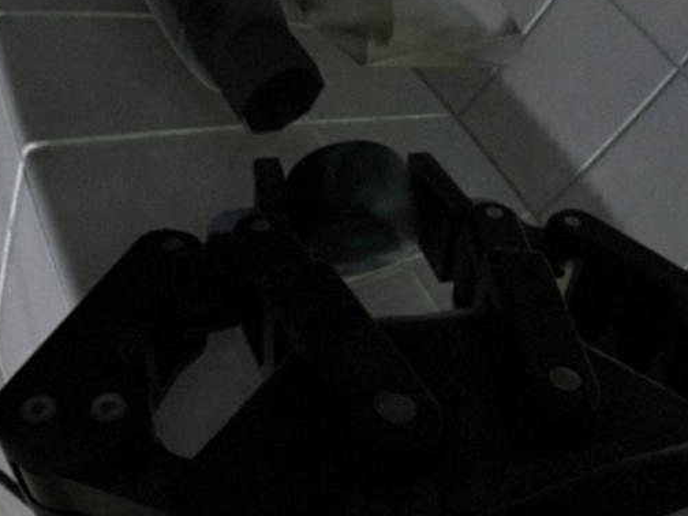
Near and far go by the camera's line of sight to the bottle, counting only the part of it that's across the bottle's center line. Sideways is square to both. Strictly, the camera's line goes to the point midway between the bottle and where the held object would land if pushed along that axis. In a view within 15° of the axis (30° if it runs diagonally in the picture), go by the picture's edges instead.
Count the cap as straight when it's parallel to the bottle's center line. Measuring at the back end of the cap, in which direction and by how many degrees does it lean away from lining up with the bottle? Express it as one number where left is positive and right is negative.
+19.7°

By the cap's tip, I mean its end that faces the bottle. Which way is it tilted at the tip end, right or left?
right

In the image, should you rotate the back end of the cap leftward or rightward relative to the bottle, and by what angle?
Rightward, 19.7°

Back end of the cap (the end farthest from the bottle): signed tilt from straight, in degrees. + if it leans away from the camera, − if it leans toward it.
-13.8°

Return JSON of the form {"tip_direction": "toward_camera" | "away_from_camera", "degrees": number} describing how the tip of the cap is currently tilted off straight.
{"tip_direction": "away_from_camera", "degrees": 13.8}

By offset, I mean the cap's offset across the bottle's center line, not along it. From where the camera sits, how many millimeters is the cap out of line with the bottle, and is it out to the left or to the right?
2 mm, to the right

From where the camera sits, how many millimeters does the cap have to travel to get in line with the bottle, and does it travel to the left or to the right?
2 mm, to the left

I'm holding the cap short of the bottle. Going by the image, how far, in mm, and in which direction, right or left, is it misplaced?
2 mm, right
